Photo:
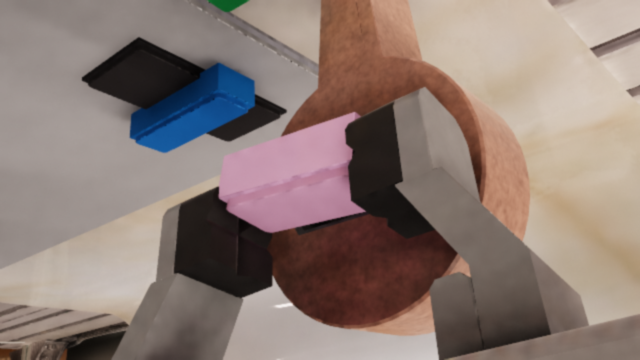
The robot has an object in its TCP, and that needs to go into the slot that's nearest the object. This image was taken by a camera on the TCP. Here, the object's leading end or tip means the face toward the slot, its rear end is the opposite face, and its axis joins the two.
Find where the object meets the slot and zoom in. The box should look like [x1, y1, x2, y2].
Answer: [260, 60, 560, 360]
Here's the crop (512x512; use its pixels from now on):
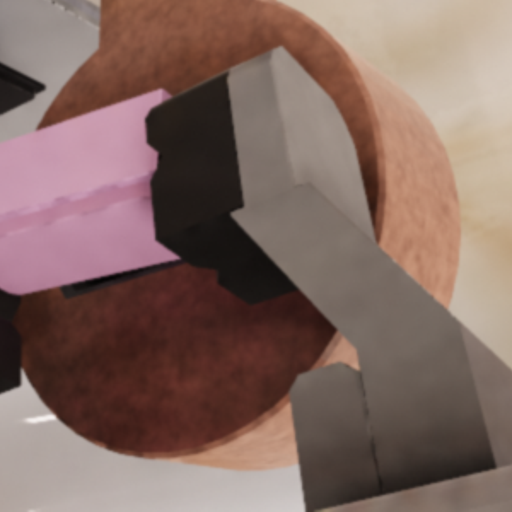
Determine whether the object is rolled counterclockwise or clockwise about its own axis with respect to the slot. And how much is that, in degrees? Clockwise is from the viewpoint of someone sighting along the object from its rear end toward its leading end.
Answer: clockwise, 2°
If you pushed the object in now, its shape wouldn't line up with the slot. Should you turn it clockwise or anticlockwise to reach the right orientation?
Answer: Turn it anticlockwise.
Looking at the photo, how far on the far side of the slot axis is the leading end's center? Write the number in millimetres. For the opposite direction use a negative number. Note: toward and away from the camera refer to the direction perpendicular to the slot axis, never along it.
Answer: -3
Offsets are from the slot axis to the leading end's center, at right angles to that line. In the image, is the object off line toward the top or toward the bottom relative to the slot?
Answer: Toward the bottom
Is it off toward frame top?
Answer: No
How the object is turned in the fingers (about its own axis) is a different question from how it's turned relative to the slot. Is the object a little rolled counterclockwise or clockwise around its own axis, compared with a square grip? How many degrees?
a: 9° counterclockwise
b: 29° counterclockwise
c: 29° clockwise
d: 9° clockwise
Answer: d
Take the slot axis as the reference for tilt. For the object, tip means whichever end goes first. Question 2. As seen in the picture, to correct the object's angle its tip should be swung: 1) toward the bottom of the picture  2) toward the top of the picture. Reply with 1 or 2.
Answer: 2
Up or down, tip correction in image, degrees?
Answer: Up 10°
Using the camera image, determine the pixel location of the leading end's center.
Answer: (121, 233)
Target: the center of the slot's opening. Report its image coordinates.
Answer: (163, 214)
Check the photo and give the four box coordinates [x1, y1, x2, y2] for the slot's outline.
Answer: [64, 125, 282, 293]
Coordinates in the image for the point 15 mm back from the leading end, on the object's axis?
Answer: (40, 178)
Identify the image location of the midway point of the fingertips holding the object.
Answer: (74, 173)
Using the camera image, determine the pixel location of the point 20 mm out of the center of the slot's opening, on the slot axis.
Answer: (54, 170)
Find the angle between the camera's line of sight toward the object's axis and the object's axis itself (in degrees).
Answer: 45°
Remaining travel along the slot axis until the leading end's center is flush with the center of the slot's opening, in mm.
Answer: 9 mm
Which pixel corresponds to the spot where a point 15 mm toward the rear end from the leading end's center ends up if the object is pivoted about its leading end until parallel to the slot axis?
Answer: (32, 200)
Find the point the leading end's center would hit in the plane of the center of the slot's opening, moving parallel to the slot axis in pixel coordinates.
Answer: (169, 251)
